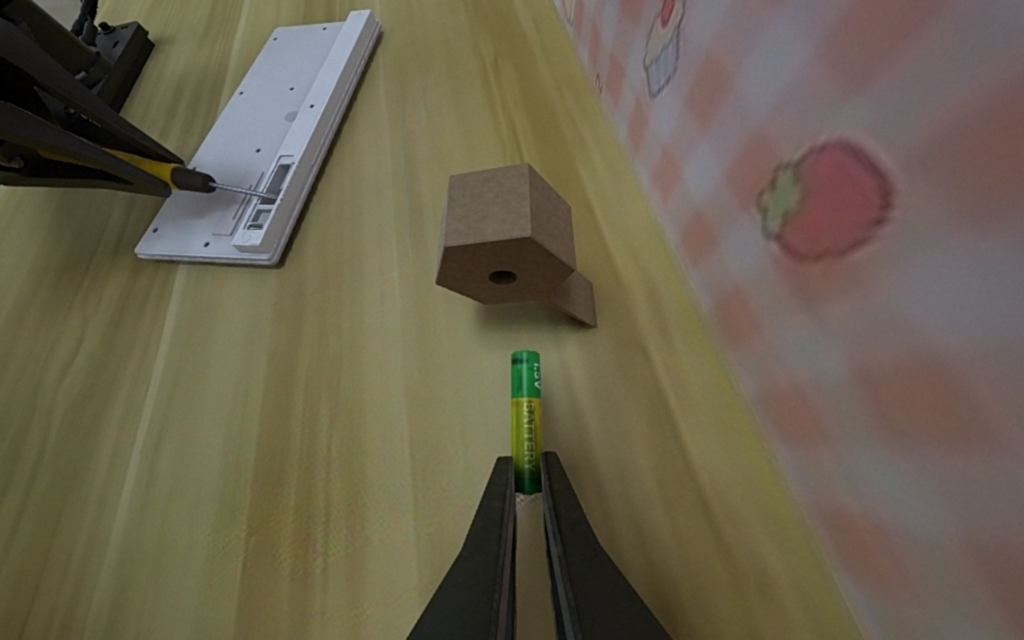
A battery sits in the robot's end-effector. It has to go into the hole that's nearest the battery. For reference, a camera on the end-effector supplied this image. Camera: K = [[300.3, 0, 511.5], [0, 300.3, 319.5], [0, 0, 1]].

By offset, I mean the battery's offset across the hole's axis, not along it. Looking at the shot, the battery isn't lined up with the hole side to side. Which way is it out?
Right
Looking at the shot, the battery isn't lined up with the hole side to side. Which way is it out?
Right
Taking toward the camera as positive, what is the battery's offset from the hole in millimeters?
-2 mm
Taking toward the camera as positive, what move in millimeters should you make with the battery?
2 mm
